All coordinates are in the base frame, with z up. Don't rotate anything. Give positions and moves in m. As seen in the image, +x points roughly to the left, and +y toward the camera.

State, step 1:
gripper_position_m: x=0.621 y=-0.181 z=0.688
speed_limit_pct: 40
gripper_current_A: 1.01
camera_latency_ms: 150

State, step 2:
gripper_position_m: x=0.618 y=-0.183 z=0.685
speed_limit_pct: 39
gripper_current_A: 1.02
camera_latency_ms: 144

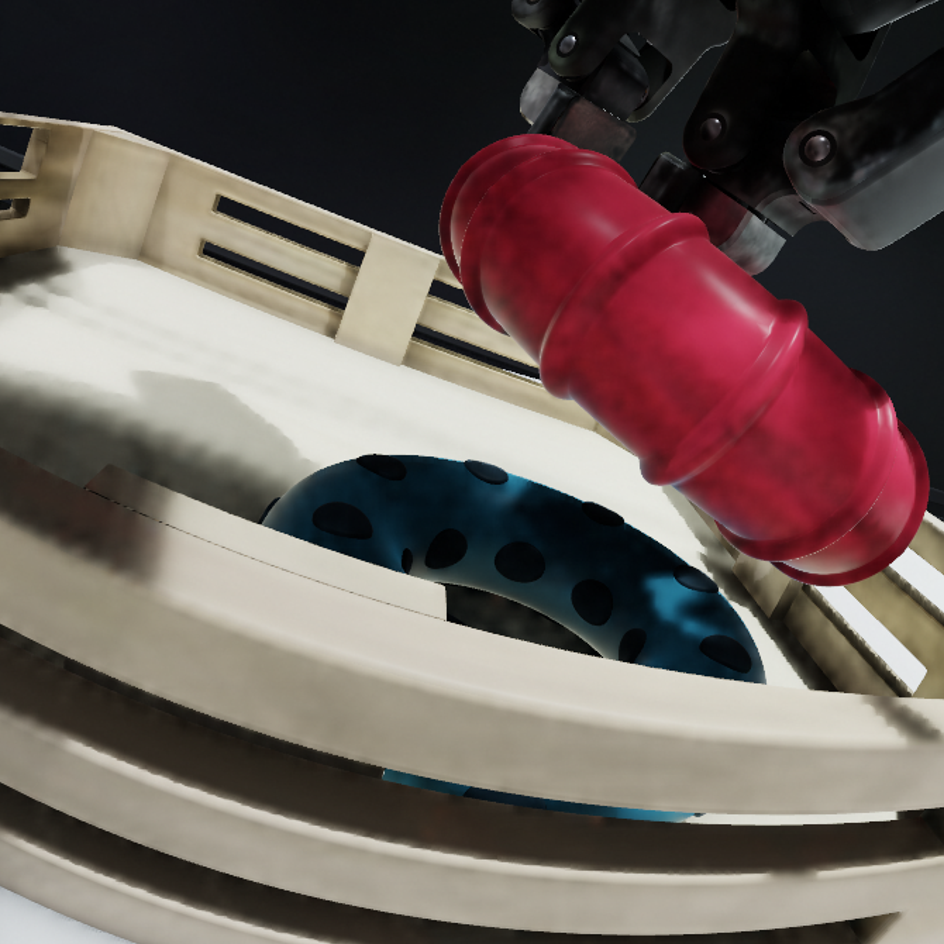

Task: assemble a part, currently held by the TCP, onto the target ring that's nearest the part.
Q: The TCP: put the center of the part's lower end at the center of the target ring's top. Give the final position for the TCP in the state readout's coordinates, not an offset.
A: x=0.622 y=-0.180 z=0.658
